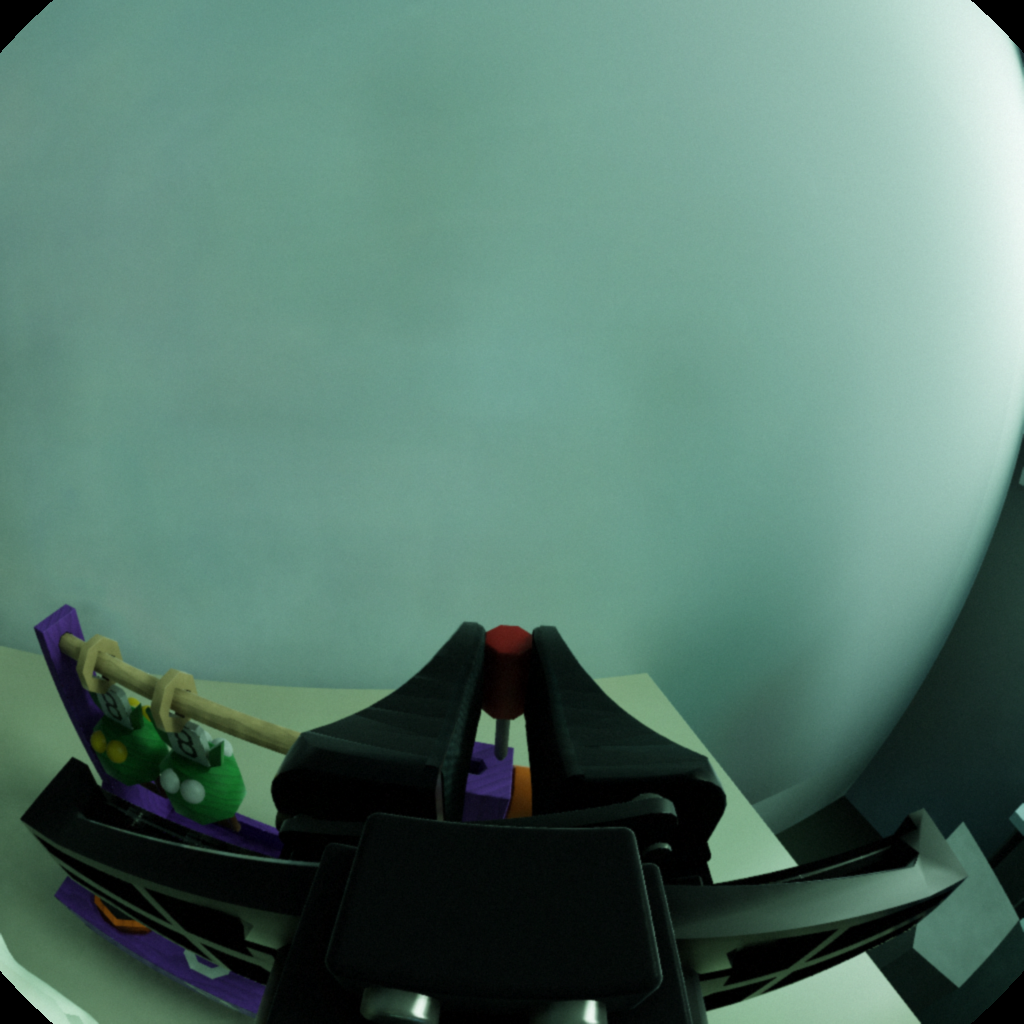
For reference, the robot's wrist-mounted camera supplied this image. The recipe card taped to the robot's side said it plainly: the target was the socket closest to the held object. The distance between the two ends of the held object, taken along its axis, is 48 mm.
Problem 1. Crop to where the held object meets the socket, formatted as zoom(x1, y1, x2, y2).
zoom(430, 670, 550, 790)
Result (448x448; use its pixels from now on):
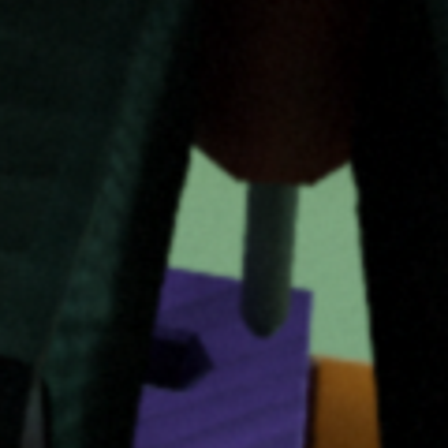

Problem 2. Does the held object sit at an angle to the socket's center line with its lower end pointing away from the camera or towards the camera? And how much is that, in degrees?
2.0° away

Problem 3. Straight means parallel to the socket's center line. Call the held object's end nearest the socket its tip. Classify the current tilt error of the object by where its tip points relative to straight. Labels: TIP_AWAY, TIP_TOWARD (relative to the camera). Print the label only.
TIP_AWAY

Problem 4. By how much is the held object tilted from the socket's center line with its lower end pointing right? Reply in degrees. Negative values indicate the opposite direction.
6.6

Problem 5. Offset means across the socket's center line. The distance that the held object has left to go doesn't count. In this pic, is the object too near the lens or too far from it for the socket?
Too far

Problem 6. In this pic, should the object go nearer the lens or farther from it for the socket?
Nearer

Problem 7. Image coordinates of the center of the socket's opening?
(165, 357)

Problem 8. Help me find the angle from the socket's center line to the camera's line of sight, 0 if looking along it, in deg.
39.6

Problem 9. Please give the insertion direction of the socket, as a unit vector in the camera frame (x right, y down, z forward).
[-0.18, 0.93, 0.33]

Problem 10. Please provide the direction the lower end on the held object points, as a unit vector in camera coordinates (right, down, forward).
[-0.06, 0.93, 0.36]

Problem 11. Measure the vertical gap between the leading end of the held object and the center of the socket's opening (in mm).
3.5

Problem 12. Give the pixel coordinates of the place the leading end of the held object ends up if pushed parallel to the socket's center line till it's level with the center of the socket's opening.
(256, 355)

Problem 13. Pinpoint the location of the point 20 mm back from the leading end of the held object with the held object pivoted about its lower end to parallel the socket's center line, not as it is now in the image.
(305, 168)

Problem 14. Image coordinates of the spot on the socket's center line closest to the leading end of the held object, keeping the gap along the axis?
(170, 332)

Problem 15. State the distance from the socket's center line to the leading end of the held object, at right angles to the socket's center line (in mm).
7.8
